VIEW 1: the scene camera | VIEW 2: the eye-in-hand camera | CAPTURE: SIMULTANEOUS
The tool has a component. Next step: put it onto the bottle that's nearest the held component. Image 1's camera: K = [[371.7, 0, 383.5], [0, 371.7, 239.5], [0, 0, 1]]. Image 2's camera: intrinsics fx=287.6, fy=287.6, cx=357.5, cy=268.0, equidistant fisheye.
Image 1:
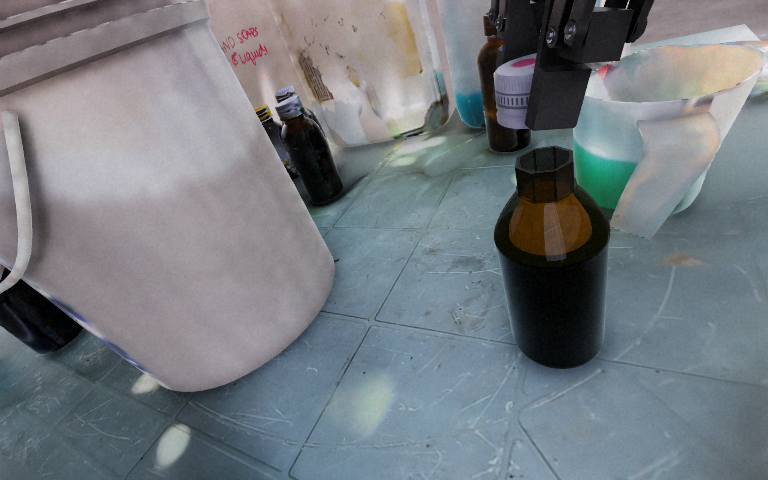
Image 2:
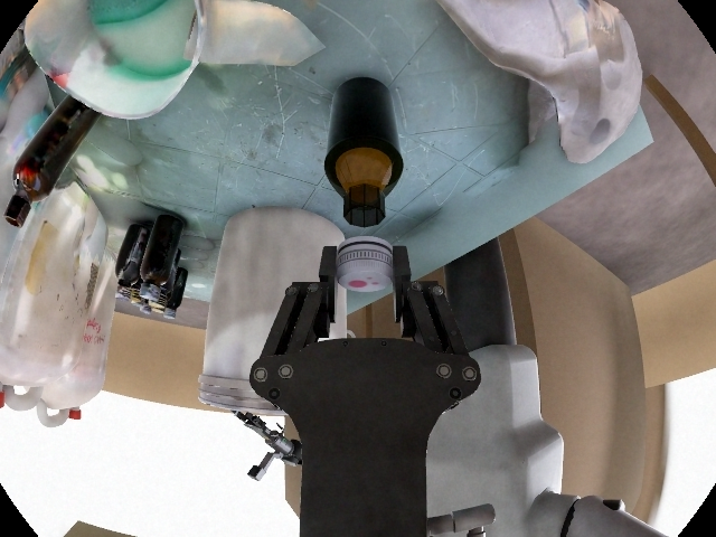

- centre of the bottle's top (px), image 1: (543, 158)
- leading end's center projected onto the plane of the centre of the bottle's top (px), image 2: (364, 218)
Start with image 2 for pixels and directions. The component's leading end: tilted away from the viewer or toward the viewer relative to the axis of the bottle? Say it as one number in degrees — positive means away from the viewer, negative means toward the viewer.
+2.3
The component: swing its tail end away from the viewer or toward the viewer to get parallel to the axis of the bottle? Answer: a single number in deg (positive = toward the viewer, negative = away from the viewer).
-2.3
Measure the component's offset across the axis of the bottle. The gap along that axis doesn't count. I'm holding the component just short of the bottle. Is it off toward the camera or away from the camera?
It's off away from the camera.
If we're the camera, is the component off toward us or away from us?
away from us
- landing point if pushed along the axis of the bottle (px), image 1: (540, 160)
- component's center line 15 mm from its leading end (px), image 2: (365, 276)
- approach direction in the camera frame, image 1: [0.30, 0.77, 0.56]
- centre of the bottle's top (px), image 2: (364, 216)
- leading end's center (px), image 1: (536, 113)
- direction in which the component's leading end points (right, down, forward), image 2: [0.01, -0.90, 0.43]
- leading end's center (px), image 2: (365, 250)
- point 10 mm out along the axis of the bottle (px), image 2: (364, 231)
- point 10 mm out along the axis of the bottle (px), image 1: (542, 136)
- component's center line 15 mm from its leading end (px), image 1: (534, 72)
